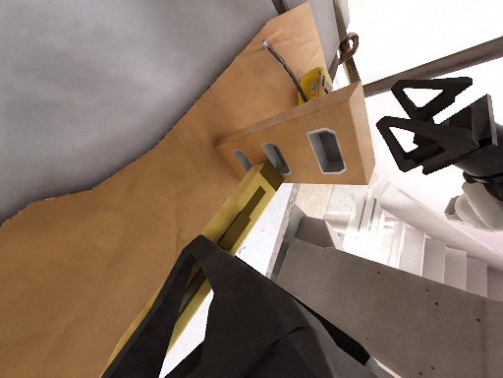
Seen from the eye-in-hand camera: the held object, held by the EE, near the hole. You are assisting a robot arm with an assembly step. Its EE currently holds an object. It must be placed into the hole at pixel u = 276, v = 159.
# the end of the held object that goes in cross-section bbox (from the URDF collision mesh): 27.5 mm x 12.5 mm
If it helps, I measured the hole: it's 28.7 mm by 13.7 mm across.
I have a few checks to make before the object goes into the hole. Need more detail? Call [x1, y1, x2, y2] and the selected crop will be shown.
[170, 100, 310, 240]
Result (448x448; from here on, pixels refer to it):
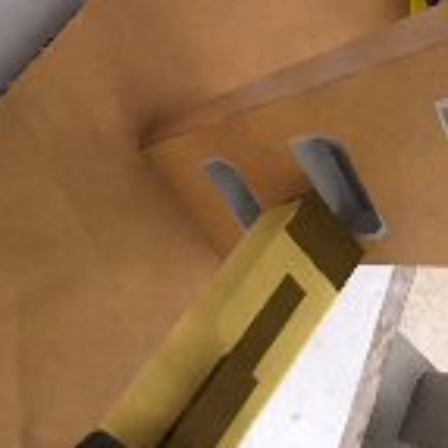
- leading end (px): (325, 226)
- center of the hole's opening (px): (339, 189)
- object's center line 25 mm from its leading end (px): (275, 295)
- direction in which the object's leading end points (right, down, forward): [0.54, -0.72, 0.43]
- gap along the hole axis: 0.0012 m
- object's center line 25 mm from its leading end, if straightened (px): (273, 294)
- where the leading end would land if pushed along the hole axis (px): (327, 223)

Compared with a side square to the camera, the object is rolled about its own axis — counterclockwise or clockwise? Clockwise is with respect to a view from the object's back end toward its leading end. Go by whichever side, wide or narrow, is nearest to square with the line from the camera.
clockwise

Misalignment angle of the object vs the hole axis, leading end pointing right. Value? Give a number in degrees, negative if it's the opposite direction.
-1

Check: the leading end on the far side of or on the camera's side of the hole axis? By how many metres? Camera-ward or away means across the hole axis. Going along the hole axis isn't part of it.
0.0139 m to the far side

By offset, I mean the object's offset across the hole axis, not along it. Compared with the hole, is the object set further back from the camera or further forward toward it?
Further back

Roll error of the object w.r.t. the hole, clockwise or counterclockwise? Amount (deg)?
11 degrees counterclockwise

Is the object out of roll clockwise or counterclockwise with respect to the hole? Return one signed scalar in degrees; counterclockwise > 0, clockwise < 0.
+11
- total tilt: 1 degree
